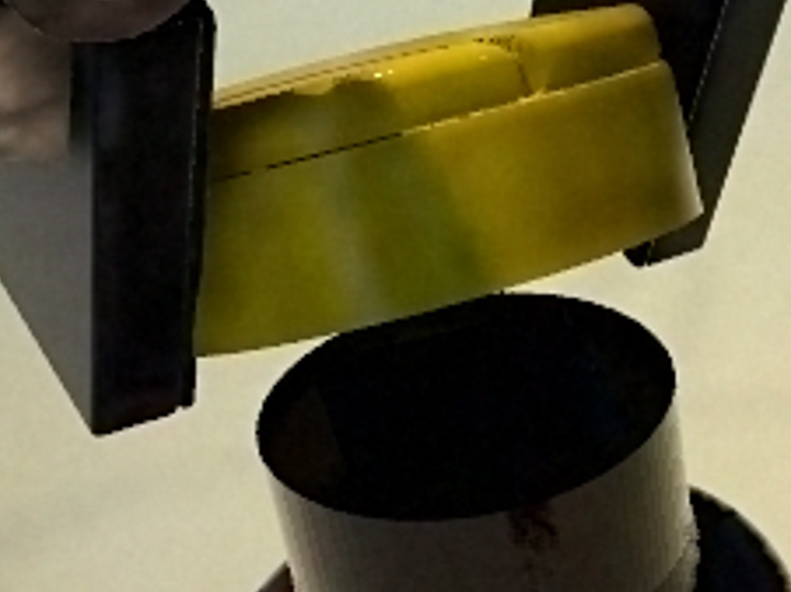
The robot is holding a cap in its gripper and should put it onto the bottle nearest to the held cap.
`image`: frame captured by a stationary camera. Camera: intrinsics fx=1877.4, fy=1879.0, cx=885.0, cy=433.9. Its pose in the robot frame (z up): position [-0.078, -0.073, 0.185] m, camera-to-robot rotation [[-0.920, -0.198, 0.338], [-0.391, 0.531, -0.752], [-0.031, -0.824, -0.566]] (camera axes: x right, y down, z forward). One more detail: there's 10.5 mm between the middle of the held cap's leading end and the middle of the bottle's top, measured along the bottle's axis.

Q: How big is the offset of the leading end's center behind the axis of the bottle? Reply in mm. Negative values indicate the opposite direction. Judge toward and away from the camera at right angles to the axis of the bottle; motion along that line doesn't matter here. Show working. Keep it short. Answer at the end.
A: Leading end at (448, 276), bottle at (469, 396)
Gap along the axis ≈ 10.5 mm
Pushed straight on, it lands at (470, 393)
Its miss has a component of 2.8 px away from the viewer
Scale that way ≈ 6.81 px/mm
Offset = 2.8 / 6.81 = 0.4 mm
=> +0.4
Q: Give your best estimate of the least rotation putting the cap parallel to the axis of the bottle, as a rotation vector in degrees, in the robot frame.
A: [-14, -19, 0]
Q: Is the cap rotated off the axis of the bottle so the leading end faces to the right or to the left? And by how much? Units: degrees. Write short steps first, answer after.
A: Leading end at (448, 276)
10 mm back along its center line: (408, 145)
If it were straight, that would be at (425, 154)
The difference has a component of 15.5 px to the left
At about 14.07 px/mm, that's 15.5 / 14.07 = 1.1 mm
Its top leans asin(1.1 / 10) = 6° that way, so its leading end points to the right
=> Right, 6°
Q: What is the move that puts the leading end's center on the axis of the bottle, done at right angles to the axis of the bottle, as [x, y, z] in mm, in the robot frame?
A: [-0.2, 0.4, 0.0]
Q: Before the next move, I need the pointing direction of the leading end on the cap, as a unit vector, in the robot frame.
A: [-0.33, 0.23, -0.91]
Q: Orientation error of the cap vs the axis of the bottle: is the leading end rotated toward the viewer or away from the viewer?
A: Toward
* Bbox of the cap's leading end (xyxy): [180, 205, 703, 357]
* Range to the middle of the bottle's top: 15.0 cm
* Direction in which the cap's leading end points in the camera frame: [0.24, 0.94, 0.23]
